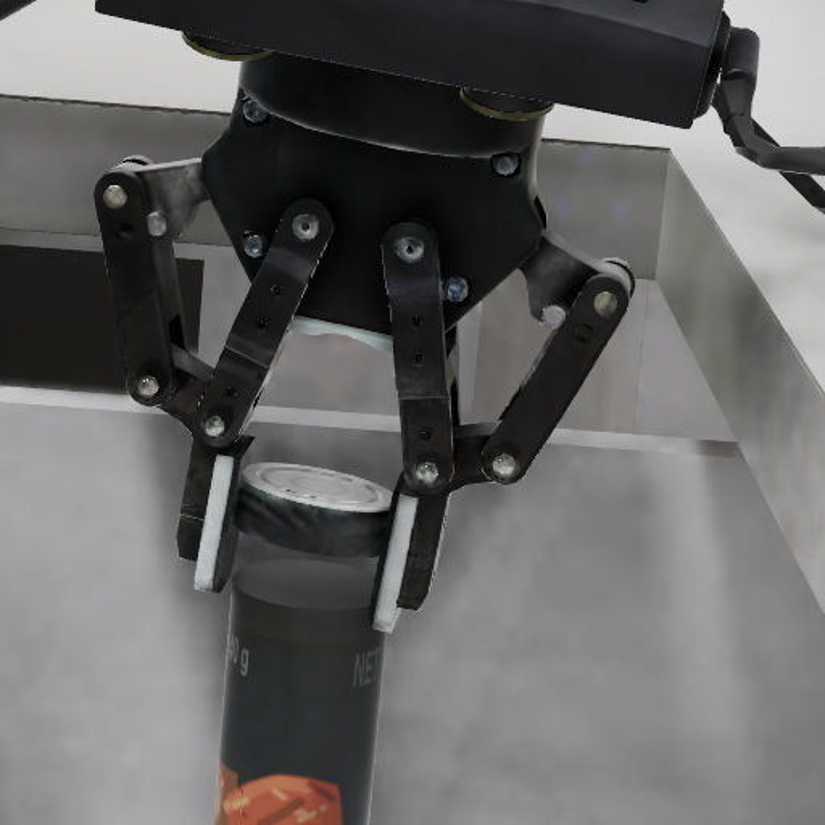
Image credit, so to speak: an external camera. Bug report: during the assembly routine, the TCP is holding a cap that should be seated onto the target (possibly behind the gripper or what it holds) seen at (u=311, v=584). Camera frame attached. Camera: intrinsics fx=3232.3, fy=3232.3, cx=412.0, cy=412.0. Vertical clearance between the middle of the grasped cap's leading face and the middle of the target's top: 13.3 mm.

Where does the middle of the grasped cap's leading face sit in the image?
[310, 534]

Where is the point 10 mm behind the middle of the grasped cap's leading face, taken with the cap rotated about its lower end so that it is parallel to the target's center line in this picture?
[313, 496]

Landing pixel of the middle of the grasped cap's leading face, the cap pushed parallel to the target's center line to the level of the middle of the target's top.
[305, 584]

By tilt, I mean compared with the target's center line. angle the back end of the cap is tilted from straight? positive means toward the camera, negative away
-4°

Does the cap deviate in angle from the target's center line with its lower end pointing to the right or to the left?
left

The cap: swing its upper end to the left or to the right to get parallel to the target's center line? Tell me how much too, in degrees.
6° left

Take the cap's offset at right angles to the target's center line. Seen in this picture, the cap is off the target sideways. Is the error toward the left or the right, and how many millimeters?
Toward the left, 1.5 mm

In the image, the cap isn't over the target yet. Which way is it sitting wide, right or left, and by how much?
Left, 1.5 mm
